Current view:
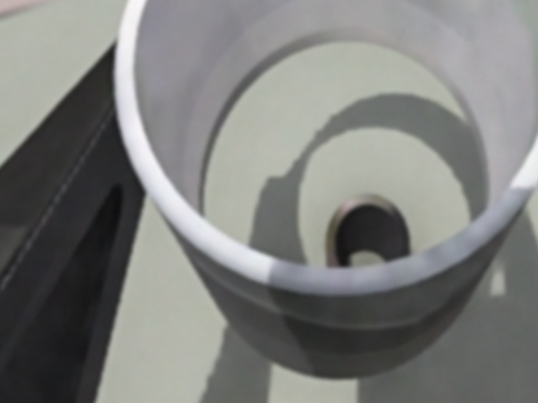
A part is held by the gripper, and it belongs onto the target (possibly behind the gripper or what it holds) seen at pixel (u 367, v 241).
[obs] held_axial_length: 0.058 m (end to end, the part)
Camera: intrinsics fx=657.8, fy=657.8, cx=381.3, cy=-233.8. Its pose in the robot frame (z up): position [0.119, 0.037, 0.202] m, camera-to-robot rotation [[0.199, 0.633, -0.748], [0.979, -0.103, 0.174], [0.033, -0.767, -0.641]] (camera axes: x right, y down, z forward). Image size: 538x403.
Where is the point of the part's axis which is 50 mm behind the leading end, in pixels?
(346, 47)
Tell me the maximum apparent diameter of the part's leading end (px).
348 px
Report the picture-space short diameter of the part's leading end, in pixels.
302 px
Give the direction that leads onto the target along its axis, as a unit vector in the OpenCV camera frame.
[-0.03, 0.77, 0.64]
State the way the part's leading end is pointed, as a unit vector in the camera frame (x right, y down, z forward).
[-0.04, 0.75, 0.66]
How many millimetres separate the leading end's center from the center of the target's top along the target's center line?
Unclear from nearly end-on: probably 20 to 38 mm. A side view would settle it.
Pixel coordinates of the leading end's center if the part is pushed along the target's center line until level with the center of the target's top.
(346, 233)
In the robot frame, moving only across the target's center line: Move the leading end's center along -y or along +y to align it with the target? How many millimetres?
+y, 4 mm
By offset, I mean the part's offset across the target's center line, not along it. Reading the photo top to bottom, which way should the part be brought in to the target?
Toward the bottom
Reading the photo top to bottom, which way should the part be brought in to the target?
Toward the bottom
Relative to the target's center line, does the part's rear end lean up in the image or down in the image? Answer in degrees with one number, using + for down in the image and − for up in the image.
1
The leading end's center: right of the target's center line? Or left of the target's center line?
left
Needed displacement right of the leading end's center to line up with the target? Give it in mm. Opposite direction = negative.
5
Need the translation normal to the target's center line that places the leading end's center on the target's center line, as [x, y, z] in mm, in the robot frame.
[2.3, 4.2, 0.0]
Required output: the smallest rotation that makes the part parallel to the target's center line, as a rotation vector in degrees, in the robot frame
[0, -1, 0]
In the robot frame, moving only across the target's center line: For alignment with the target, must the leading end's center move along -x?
no
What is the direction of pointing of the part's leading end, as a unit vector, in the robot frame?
[-0.03, 0.00, -1.00]
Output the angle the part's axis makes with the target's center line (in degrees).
1°
